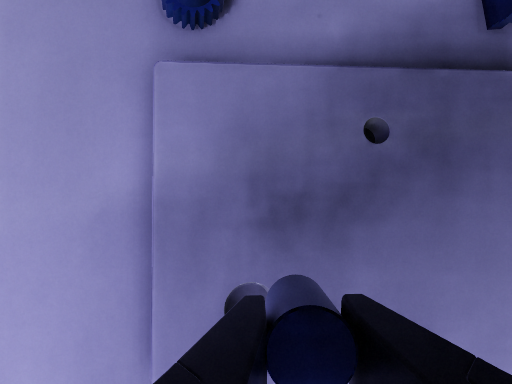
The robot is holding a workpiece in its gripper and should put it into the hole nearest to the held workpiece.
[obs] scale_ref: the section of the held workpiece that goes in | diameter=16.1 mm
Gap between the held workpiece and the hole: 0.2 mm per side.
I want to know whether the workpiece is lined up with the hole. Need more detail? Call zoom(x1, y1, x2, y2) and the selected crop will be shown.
zoom(210, 164, 430, 384)
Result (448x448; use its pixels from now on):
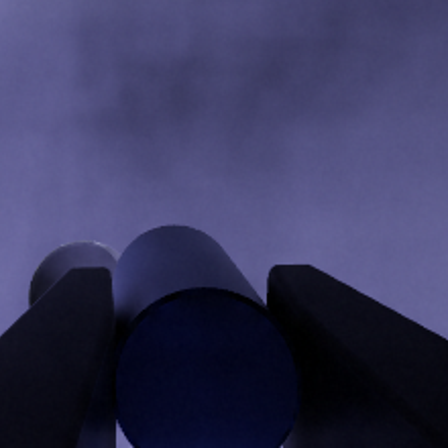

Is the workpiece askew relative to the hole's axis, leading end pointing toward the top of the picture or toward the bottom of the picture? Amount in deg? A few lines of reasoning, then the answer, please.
Leading end at [174, 286]
30 mm back along its center line: [191, 336]
If it were straight, that would be at [232, 310]
The difference has a component of 25.0 px toward the bottom of the picture
At about 10.07 px/mm, that's 25.0 / 10.07 = 2.5 mm
Its rear end leans asin(2.5 / 30) = 5° that way, so its leading end points toward the top of the picture
Answer: Up, 5 degrees

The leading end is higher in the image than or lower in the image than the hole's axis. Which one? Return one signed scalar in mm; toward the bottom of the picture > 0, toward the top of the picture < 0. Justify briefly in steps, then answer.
Leading end at [174, 286], hole at [83, 296]
Gap along the axis ≈ 28.4 mm
Pushed straight in, it lands at [138, 271]
Its miss has a component of 24.5 px toward the top of the picture
Scale that way ≈ 6.56 px/mm
Offset = 24.5 / 6.56 = 3.7 mm
Answer: -3.7

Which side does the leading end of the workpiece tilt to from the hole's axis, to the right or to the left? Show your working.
Leading end at [174, 286]
30 mm back along its center line: [191, 336]
If it were straight, that would be at [232, 310]
The difference has a component of 41.0 px to the left
At about 9.63 px/mm, that's 41.0 / 9.63 = 4.3 mm
Its rear end leans asin(4.3 / 30) = 8° that way, so its leading end points to the right
Answer: Right

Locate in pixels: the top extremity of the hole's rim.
[84, 241]

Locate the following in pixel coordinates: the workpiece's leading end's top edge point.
[174, 224]

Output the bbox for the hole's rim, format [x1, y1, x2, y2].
[29, 242, 137, 352]

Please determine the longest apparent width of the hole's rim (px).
111 px

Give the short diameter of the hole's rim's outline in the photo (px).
107 px

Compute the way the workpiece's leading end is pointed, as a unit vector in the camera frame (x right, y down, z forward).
[0.02, 0.05, 1.00]
